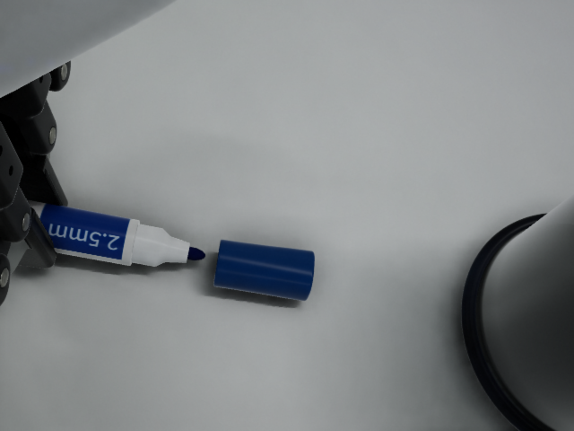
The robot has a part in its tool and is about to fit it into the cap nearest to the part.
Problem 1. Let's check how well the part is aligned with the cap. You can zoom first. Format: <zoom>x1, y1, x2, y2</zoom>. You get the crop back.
<zoom>100, 200, 230, 330</zoom>
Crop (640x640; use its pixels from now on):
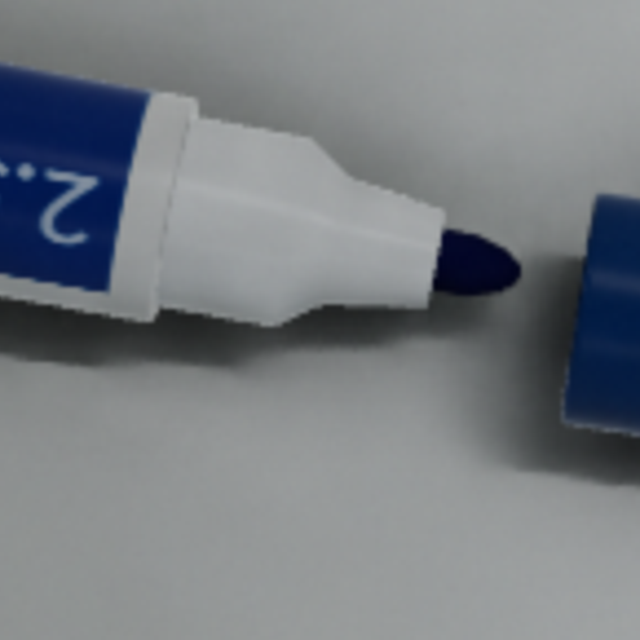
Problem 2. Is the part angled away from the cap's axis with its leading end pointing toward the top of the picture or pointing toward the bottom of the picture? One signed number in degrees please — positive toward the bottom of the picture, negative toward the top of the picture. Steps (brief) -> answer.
Leading end at [521, 274]
30 mm back along its center line: [87, 194]
If it were straight, that would be at [87, 211]
The difference has a component of 16.2 px toward the top of the picture
At about 14.64 px/mm, that's 16.2 / 14.64 = 1.1 mm
Its back end leans asin(1.1 / 30) = 2° that way, so its leading end points toward the bottom of the picture
So: 2
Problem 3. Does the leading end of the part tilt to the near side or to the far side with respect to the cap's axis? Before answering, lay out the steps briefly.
If it were straight, the part would be seen about 91° from end-on
It's seen about 87° from end-on
Its back end leans 91 - 87 = 4° to the near side, so its leading end points to the far side
So: far side
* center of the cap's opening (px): [577, 306]
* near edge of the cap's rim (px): [577, 307]
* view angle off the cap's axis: 90°
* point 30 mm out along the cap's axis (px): [140, 242]
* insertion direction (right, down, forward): [0.98, 0.15, 0.09]
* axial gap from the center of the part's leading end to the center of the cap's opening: 4.2 mm
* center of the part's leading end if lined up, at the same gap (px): [517, 298]
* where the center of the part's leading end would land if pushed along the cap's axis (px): [580, 283]
